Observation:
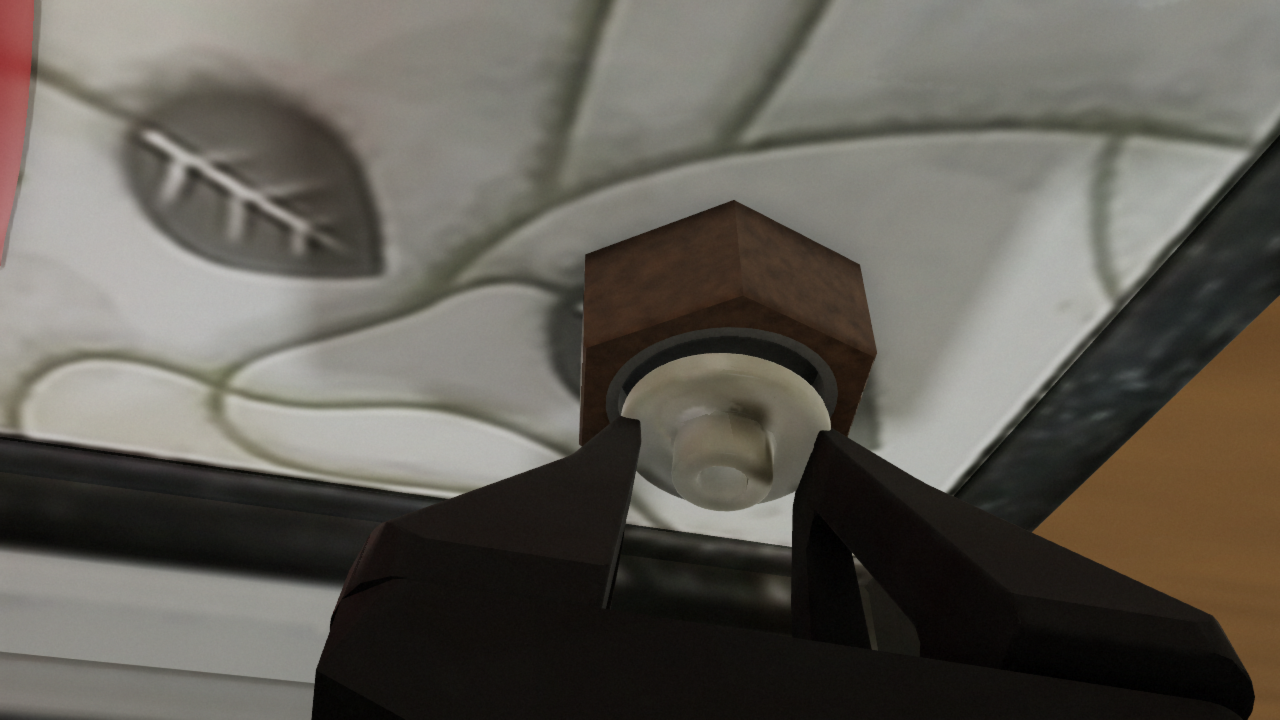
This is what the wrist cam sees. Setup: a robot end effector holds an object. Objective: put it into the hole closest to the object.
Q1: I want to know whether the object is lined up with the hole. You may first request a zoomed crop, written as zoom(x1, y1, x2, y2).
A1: zoom(540, 220, 880, 560)
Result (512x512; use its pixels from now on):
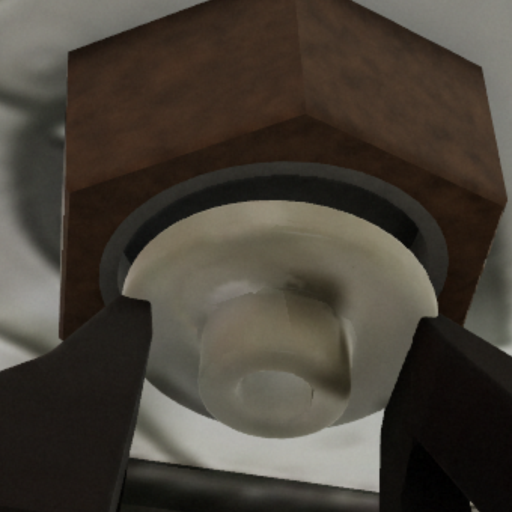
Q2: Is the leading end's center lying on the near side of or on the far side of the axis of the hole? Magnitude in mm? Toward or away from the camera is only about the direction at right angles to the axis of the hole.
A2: near side, 4.5 mm
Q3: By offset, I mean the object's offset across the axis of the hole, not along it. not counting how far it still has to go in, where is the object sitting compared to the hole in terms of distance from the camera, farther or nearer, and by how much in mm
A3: nearer, 4.5 mm
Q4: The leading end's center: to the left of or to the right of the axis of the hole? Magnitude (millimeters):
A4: right, 0.4 mm
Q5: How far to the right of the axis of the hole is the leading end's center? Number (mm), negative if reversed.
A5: 0.4
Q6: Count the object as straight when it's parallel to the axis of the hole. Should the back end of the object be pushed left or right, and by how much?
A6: Right, 5.7°
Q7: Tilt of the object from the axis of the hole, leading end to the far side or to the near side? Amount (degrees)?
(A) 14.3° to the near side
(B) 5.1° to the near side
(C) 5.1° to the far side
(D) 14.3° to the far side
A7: C
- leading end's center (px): [278, 304]
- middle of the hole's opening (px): [273, 276]
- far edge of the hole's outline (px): [280, 365]
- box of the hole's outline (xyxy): [118, 175, 429, 365]
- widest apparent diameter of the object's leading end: 314 px
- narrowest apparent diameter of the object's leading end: 207 px
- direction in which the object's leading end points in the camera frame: [0.09, -0.71, 0.70]
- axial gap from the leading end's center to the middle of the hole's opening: 6.8 mm
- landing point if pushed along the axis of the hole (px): [274, 248]
